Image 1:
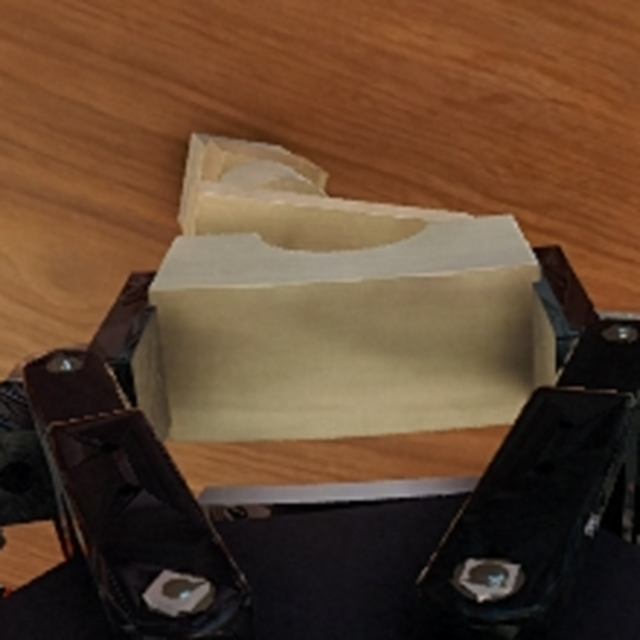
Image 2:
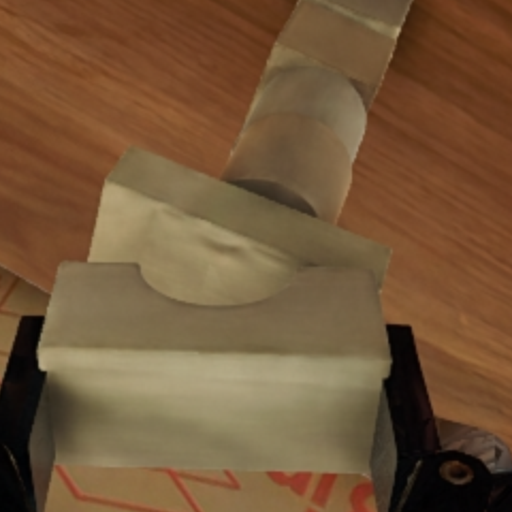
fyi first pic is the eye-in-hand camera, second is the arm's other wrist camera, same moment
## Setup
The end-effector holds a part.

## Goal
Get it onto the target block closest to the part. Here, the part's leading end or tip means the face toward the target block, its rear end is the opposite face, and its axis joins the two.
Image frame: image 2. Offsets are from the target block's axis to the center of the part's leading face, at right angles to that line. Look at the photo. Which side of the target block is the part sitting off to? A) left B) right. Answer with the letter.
B
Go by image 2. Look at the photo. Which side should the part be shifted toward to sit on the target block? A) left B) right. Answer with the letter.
A
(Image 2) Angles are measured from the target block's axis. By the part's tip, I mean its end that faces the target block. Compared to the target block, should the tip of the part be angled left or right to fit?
Right.
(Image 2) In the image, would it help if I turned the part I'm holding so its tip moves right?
Yes
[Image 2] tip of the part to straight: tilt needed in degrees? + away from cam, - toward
-9°
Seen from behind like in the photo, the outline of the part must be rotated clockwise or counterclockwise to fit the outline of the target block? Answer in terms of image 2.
clockwise
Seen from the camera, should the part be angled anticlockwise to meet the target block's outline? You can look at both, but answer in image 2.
No
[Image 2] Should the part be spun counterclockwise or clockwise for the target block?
Clockwise
